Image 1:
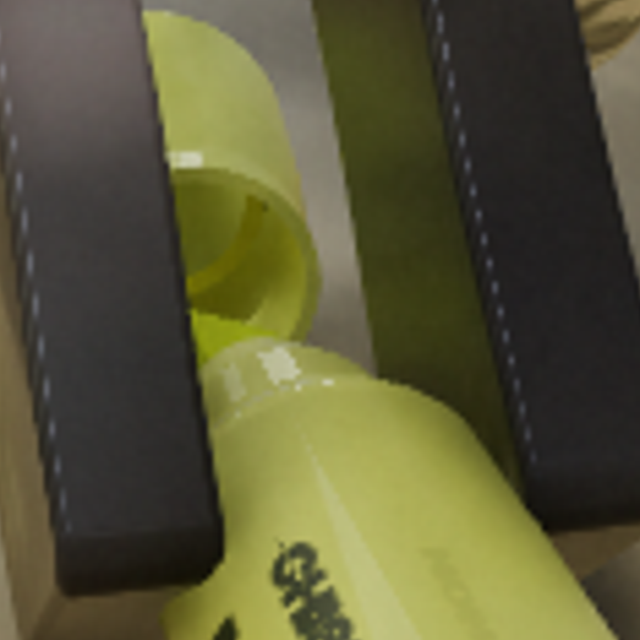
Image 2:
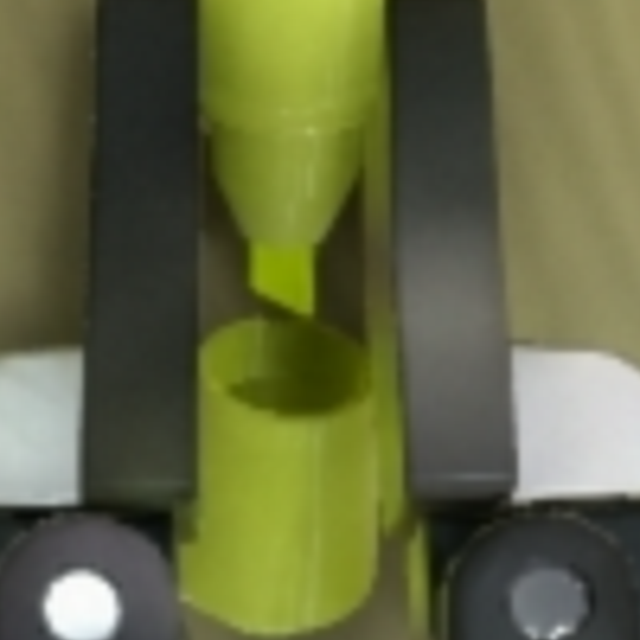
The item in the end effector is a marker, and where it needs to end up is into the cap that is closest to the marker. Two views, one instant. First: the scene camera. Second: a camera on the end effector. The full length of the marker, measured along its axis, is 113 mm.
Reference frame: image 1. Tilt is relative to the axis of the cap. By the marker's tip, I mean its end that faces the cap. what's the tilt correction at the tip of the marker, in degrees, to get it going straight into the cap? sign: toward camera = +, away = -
-1.7°
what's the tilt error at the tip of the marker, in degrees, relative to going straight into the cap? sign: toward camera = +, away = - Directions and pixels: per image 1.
+1.7°
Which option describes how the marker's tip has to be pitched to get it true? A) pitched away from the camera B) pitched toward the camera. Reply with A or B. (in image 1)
A
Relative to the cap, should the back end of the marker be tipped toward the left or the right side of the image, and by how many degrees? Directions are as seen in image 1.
Toward the left side, 3.2 degrees
